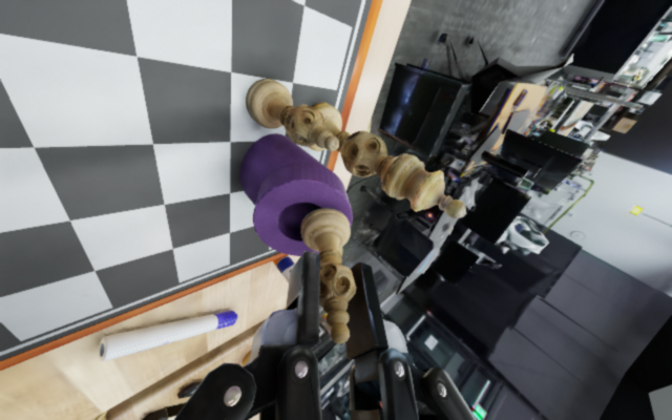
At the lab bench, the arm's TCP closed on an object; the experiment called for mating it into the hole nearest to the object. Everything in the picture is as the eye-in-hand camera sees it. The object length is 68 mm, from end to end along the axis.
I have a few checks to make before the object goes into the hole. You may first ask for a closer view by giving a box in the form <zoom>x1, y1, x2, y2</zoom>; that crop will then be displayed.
<zoom>200, 120, 440, 360</zoom>
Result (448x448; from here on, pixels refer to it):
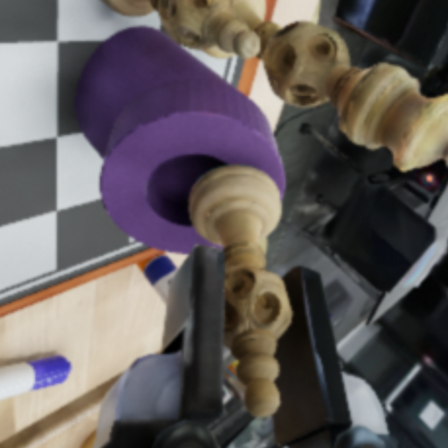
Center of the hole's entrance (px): [195, 193]
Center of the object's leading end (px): [234, 197]
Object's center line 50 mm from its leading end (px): [250, 332]
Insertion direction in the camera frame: [-0.12, -0.60, 0.79]
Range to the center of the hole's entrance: 14.1 cm
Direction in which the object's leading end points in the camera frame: [-0.11, -0.58, 0.81]
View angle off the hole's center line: 40°
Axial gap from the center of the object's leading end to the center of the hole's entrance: 1.6 mm
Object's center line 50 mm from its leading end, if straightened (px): [252, 335]
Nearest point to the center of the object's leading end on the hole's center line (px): [195, 196]
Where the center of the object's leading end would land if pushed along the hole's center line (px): [234, 194]
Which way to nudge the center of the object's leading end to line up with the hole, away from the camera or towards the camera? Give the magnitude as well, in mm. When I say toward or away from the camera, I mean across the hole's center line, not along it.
Towards, 1.9 mm
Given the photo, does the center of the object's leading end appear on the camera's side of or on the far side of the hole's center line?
Far side
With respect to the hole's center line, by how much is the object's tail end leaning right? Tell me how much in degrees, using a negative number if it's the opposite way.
0
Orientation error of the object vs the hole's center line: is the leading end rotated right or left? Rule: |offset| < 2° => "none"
none
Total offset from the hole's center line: 12.8 mm
